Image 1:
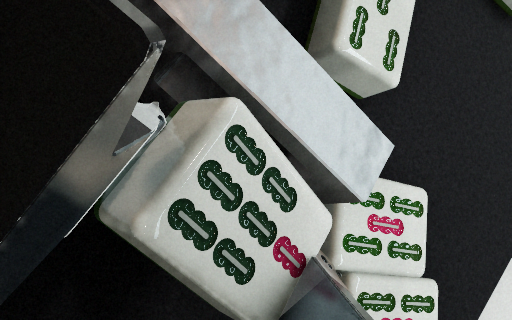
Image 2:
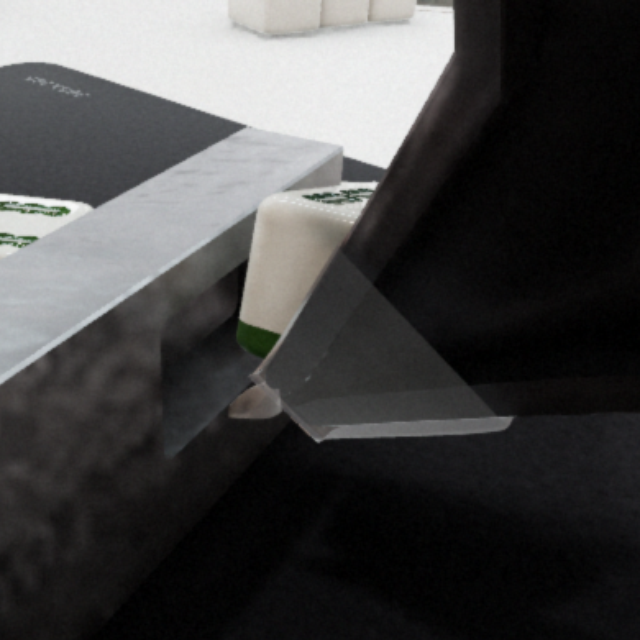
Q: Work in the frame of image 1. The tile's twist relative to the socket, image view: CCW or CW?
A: CW
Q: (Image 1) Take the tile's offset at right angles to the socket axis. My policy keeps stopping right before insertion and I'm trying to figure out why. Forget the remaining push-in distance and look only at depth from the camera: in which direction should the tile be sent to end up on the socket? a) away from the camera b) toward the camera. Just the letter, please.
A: a
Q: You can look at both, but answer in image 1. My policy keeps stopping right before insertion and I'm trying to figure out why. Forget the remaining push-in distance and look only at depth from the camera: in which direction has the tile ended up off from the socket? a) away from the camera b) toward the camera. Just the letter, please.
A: b
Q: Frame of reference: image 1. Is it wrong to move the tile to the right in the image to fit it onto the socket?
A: Yes
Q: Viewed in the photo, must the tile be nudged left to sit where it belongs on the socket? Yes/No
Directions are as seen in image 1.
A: Yes
